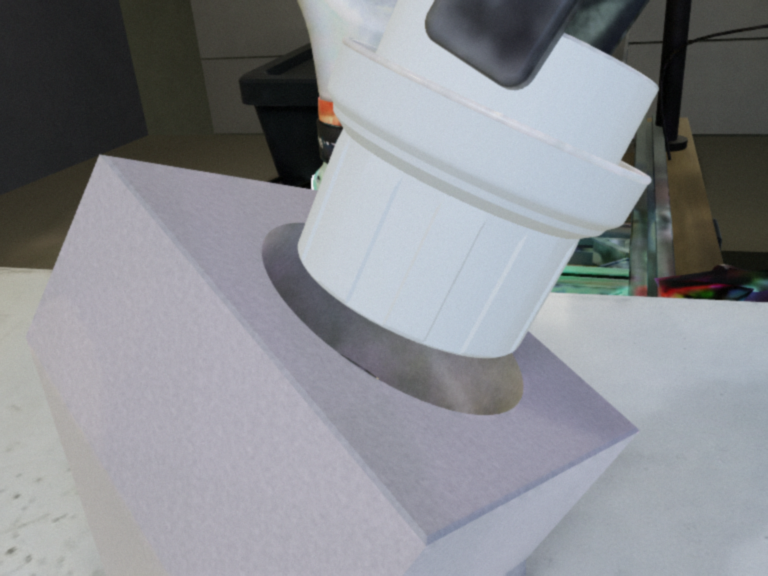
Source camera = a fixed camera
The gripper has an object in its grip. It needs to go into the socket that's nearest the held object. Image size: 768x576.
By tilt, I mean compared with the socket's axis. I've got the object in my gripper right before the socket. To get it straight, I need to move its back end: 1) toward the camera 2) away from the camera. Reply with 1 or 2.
1

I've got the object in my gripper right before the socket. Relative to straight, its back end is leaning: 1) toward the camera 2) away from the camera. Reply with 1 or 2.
2

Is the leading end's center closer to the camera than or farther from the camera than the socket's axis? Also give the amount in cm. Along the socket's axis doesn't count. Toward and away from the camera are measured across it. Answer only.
0.03 cm farther
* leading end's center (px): (408, 293)
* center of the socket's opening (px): (397, 308)
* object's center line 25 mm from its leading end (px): (452, 200)
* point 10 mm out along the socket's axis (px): (418, 276)
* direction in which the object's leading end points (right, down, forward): [-0.40, 0.86, 0.32]
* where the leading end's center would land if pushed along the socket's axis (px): (398, 308)
